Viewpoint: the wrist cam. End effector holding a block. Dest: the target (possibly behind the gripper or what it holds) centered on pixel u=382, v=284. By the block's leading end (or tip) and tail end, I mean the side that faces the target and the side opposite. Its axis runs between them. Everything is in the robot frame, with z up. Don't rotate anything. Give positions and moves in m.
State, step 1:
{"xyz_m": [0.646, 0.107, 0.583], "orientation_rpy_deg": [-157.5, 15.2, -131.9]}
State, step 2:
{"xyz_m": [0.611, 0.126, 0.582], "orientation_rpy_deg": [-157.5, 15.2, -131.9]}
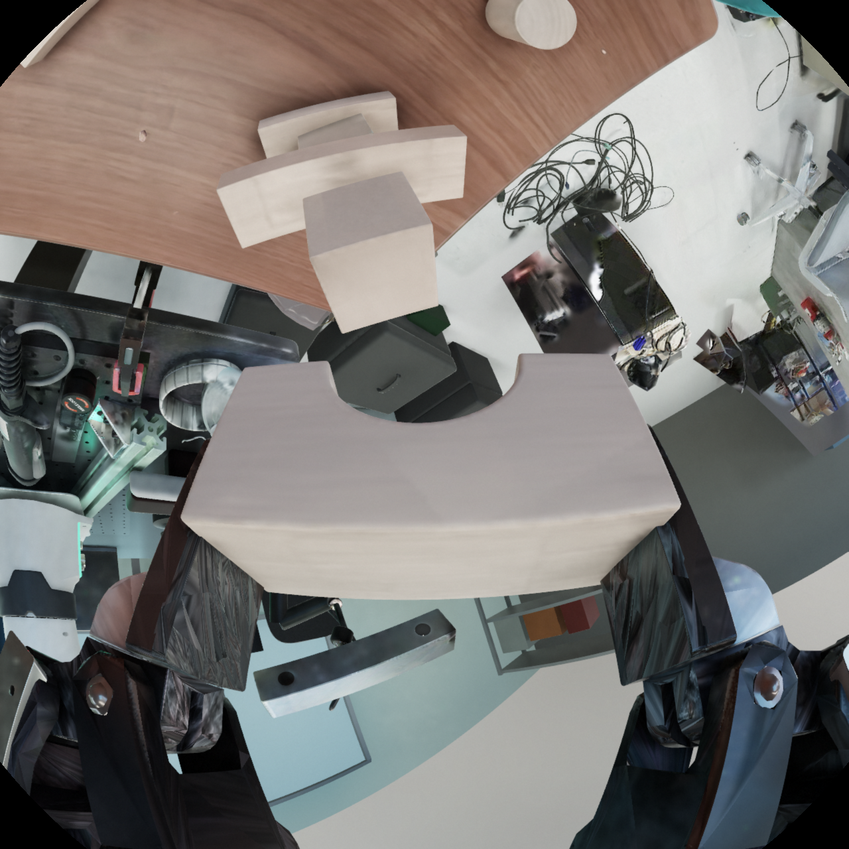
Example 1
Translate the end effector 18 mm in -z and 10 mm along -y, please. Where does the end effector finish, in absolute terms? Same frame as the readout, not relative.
[0.611, 0.116, 0.564]
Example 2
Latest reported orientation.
[-157.5, 15.2, -131.9]
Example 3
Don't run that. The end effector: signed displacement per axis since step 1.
[-0.035, 0.019, -0.001]
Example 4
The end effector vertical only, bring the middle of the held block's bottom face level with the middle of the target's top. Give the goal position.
[0.611, 0.126, 0.540]
